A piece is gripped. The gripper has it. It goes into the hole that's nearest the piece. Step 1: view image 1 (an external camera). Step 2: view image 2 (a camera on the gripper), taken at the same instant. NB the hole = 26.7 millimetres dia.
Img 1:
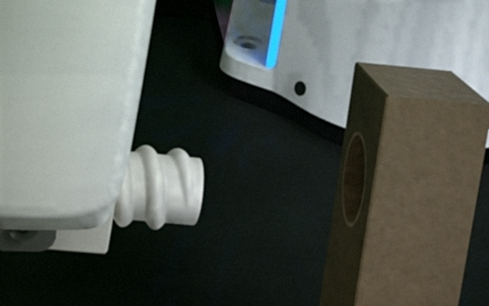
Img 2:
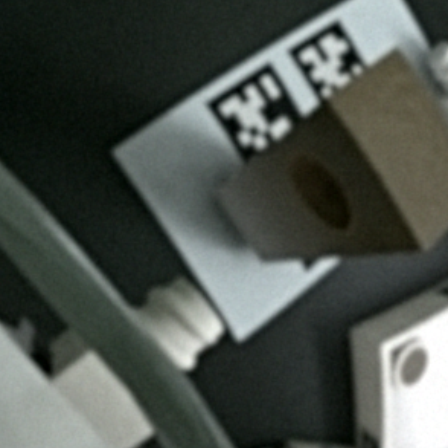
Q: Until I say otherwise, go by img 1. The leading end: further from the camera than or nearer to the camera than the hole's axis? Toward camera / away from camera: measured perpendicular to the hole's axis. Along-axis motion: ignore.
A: Nearer

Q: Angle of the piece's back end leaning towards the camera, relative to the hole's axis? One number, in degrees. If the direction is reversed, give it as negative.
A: 3
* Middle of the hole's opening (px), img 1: (353, 179)
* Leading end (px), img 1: (196, 191)
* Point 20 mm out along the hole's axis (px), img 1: (289, 173)
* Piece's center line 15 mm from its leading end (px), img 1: (146, 187)
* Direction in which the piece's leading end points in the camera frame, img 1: [0.97, 0.09, 0.21]
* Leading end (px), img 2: (201, 303)
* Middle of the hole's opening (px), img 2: (320, 193)
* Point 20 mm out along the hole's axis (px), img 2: (271, 232)
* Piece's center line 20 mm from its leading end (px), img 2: (147, 347)
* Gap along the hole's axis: 47.7 mm
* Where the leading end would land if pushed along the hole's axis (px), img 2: (320, 210)
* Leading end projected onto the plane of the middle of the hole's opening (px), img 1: (354, 204)
